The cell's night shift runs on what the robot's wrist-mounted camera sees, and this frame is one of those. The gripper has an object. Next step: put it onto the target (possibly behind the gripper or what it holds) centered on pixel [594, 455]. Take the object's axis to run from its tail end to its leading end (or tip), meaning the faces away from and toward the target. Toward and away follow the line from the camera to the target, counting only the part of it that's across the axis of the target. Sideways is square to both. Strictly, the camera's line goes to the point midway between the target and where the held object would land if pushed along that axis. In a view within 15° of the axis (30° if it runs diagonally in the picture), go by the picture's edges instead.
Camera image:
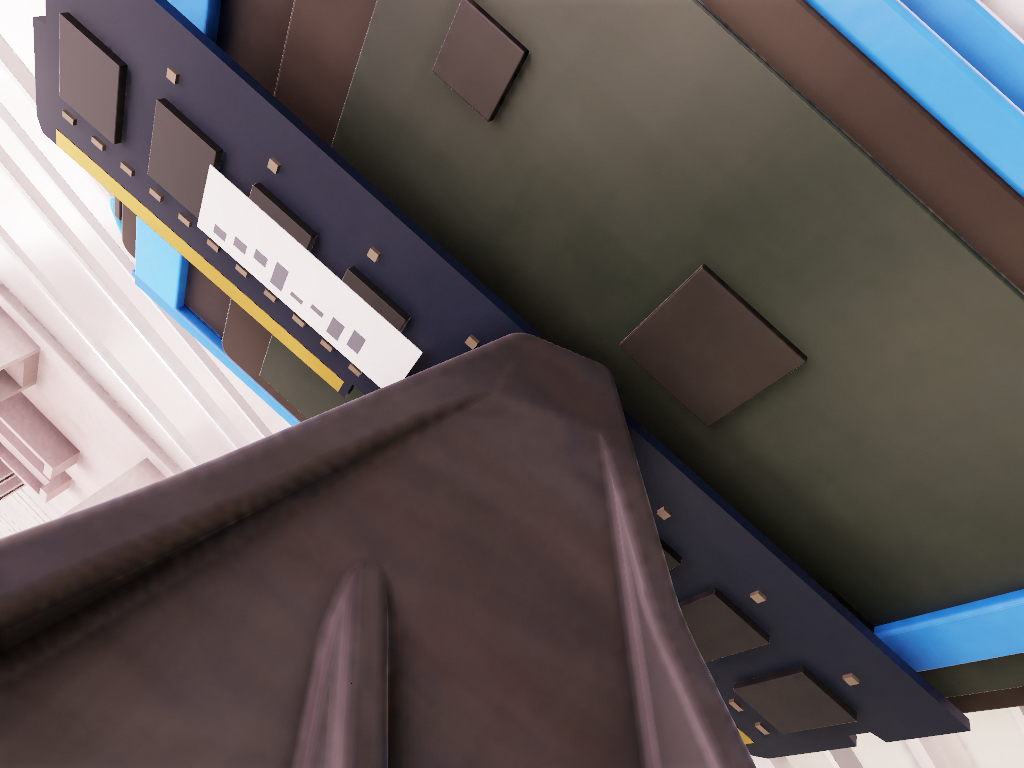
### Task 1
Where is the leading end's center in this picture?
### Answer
(463, 386)
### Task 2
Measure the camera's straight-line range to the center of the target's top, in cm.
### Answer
8.2 cm
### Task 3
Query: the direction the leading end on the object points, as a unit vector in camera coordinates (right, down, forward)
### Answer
[0.43, -0.53, 0.73]
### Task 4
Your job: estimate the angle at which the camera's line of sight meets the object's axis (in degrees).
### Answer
46°
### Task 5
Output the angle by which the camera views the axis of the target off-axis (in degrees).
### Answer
47°
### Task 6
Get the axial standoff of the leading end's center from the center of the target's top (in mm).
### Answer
6.8 mm
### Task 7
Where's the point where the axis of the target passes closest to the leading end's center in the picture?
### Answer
(573, 489)
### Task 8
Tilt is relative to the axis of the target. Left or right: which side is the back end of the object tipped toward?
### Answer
Right
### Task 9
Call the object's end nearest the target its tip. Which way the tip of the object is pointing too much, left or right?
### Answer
It points too much to the left.
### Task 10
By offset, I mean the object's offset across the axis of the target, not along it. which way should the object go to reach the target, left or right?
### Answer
right
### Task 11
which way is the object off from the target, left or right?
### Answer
left
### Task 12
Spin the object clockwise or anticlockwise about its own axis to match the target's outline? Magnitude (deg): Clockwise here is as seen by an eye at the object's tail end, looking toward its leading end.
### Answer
anticlockwise, 1°
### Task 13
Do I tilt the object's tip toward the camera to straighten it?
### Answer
Yes.
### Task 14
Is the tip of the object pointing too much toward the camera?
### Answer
No
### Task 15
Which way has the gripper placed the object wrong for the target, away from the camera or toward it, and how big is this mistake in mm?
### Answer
Toward the camera, 2.1 mm.
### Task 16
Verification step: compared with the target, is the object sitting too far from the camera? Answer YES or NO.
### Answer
NO
